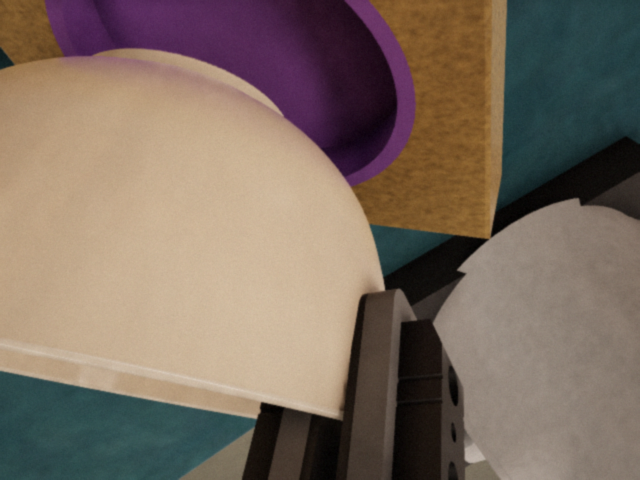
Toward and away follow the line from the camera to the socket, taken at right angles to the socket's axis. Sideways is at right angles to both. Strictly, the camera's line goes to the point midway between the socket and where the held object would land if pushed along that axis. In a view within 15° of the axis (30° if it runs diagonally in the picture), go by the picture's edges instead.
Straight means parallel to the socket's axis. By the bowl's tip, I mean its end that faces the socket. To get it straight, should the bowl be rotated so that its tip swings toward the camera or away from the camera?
Away from the camera

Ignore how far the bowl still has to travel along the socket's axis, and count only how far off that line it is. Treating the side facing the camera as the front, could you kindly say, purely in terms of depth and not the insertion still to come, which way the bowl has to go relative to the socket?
Toward the front

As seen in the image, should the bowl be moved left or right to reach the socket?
Right

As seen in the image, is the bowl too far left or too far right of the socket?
Too far left

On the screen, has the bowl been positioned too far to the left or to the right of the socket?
It has been positioned too far to the left.

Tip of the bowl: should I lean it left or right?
Right.

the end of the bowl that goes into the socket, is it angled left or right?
left
